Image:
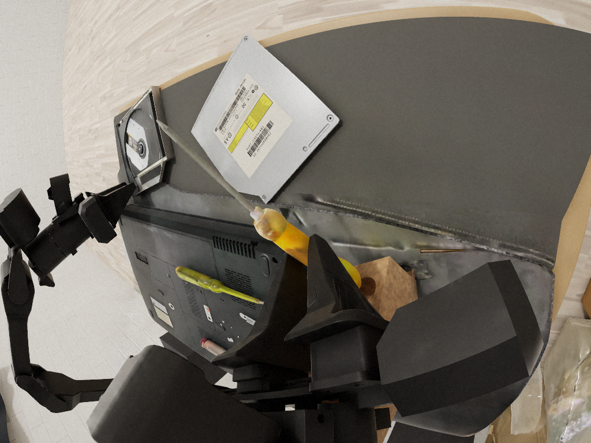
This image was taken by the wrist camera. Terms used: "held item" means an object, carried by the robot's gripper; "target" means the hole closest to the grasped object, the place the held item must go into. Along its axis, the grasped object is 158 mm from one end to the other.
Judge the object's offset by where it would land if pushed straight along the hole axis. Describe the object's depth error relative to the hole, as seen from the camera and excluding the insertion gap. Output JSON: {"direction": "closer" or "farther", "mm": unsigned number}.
{"direction": "farther", "mm": 6.8}
